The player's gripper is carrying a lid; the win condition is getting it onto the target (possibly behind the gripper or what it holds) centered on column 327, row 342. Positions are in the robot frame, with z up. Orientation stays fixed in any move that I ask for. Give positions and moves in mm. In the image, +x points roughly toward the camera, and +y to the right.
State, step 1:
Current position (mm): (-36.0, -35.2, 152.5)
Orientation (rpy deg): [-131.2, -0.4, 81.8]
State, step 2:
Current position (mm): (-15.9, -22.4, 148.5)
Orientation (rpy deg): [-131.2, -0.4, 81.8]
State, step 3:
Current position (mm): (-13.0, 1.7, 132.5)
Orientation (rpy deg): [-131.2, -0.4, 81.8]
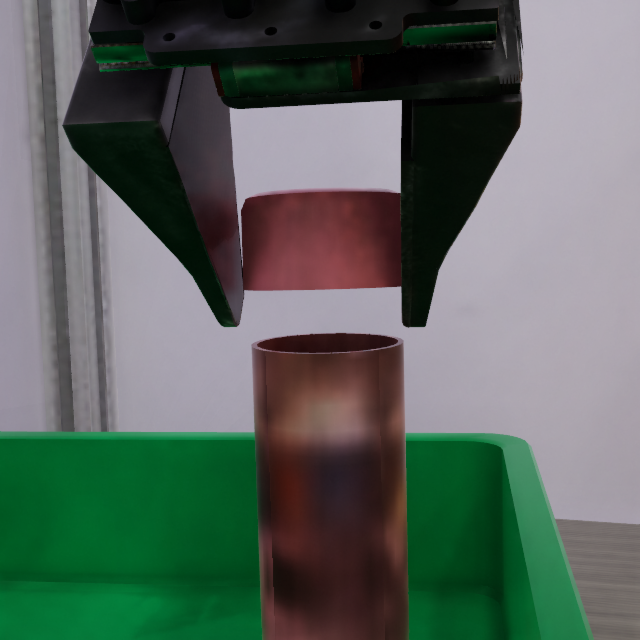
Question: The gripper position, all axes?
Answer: (-13.0, 1.7, 132.5)

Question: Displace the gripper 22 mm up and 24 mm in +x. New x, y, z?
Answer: (11.0, 1.7, 154.5)
